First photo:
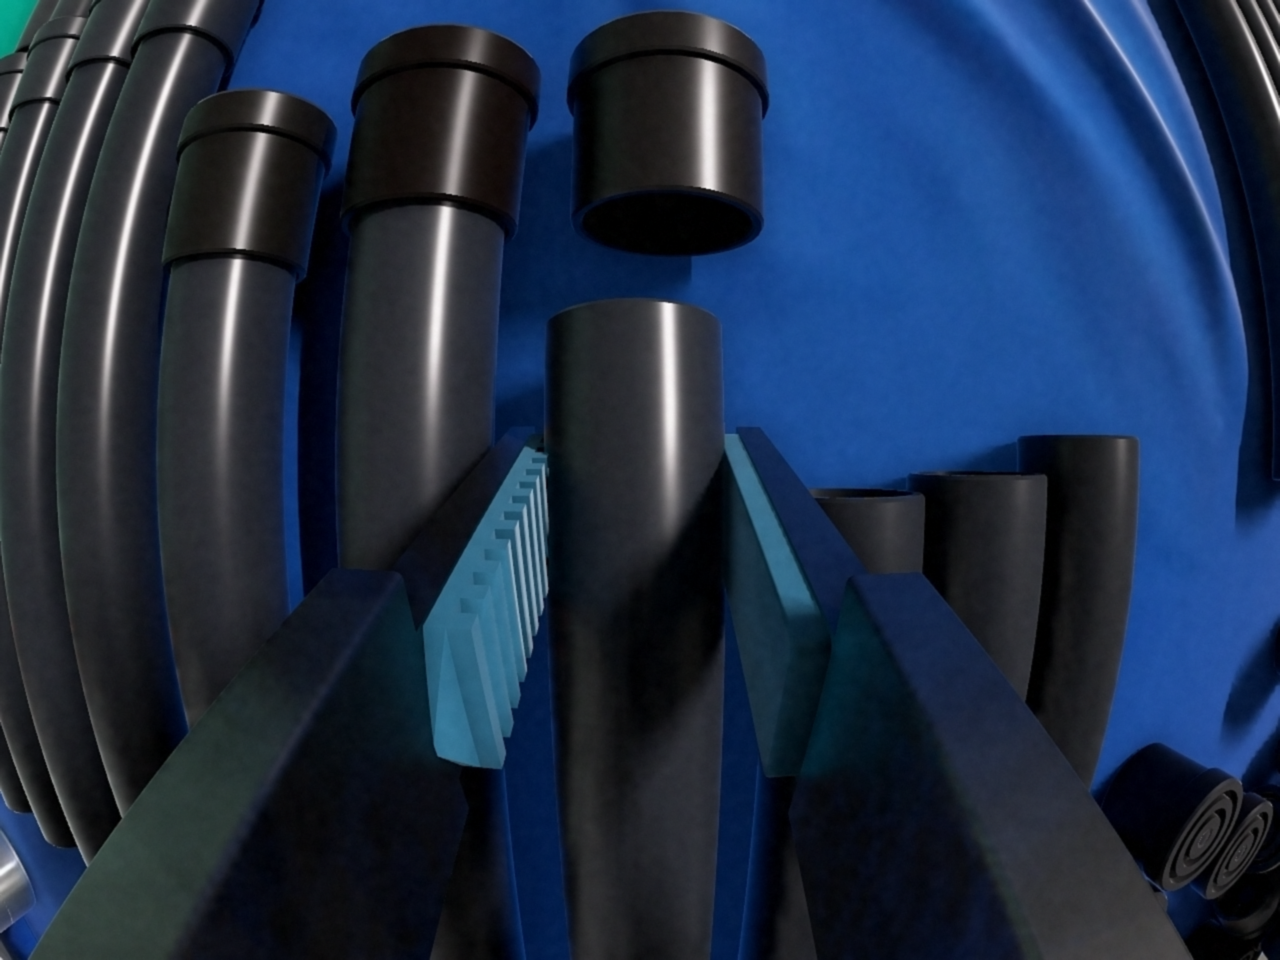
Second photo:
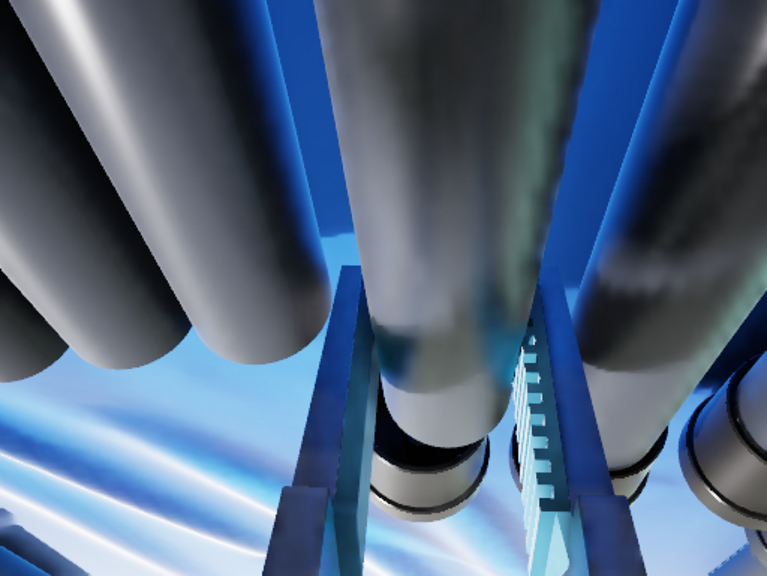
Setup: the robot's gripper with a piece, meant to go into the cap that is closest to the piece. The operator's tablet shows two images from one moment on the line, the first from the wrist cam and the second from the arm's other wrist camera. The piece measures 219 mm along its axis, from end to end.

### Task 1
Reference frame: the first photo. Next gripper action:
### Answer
Swing the piece's back end 4° away from the viewer, pivoting on its leading end. Shift the piece 5 mm to the right and 2 mm away from the viewer. Then slide it straight in.
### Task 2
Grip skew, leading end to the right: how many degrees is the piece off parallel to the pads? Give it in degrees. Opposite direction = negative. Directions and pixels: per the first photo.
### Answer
-1
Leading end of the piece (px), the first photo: (633, 324)
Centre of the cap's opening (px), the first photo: (667, 227)
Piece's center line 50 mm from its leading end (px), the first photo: (636, 674)
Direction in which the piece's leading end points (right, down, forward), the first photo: [-0.01, -1.00, 0.02]
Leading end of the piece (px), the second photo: (446, 386)
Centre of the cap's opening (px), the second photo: (422, 407)
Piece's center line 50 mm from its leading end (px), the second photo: (449, 265)
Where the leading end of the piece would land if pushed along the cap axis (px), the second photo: (444, 416)
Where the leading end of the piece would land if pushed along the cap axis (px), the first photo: (635, 222)
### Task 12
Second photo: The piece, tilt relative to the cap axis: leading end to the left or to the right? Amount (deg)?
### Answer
Right, 1°
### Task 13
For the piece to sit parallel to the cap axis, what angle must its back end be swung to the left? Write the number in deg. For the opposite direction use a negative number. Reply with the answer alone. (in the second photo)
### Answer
-1
